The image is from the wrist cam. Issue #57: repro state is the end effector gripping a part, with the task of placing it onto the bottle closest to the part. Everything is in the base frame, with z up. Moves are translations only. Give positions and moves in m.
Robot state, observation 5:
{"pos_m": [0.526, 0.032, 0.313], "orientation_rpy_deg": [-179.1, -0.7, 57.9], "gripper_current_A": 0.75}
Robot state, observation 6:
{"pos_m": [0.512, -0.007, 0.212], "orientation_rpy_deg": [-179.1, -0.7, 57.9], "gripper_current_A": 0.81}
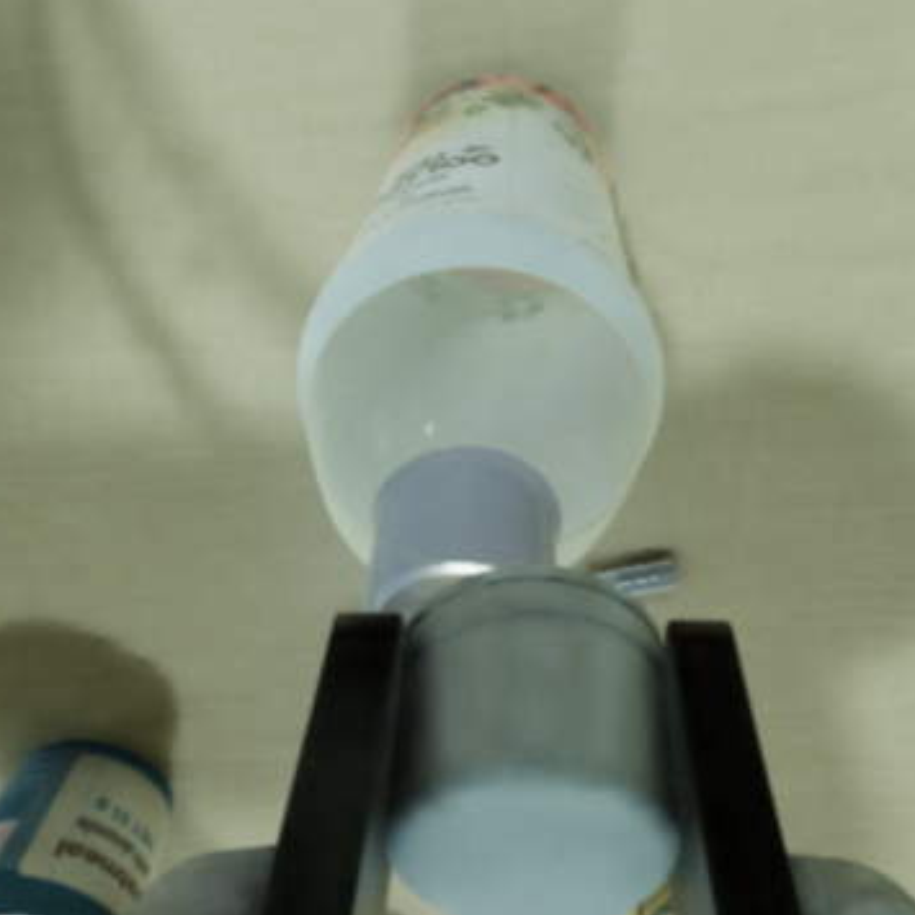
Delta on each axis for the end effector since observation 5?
[-0.014, -0.039, -0.101]
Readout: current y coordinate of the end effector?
-0.007
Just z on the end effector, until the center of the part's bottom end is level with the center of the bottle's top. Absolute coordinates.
[0.512, -0.007, 0.208]
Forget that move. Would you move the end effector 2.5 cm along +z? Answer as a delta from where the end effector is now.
[0.000, 0.000, 0.025]
